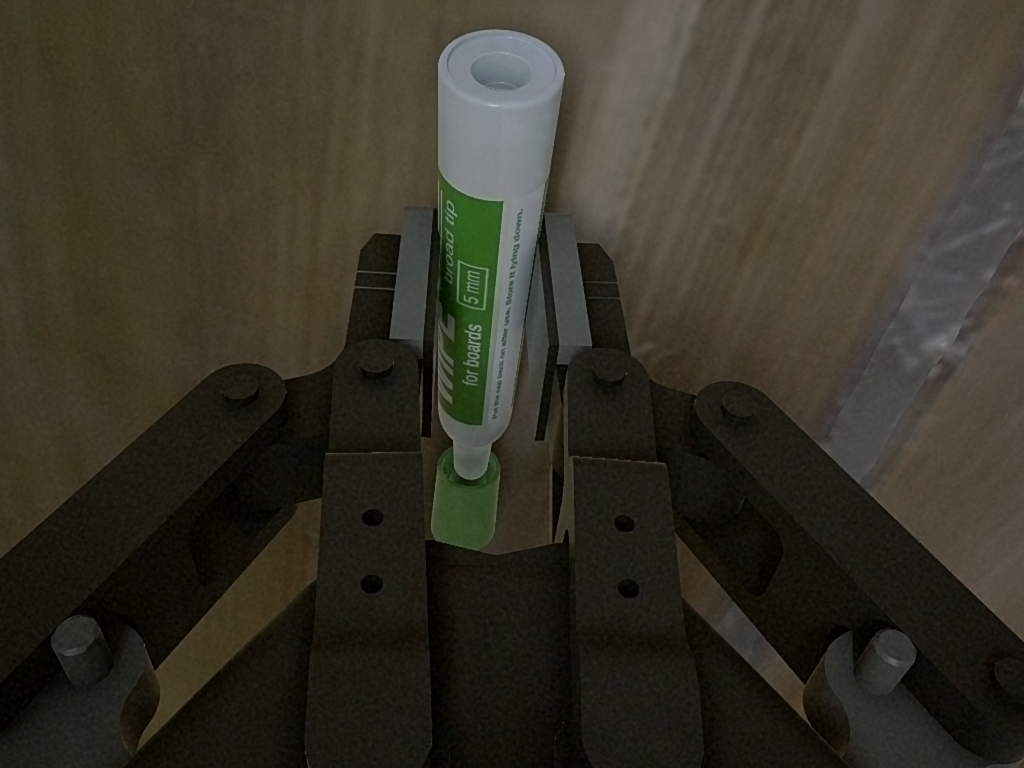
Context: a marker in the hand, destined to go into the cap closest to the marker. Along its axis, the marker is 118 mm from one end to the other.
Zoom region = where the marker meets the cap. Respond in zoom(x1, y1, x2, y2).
zoom(360, 330, 580, 550)
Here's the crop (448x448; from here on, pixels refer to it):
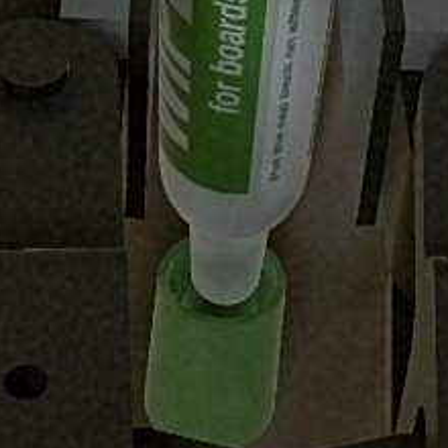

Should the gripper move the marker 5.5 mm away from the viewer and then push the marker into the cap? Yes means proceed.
No. Tilt the marker's rear end 12 degrees away from the viewer, pivoting on its leading end. Then make that move, and slide it straight in.
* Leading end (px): (215,306)
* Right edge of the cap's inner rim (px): (277,282)
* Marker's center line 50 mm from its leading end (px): (234,50)
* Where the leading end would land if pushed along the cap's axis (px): (215,309)
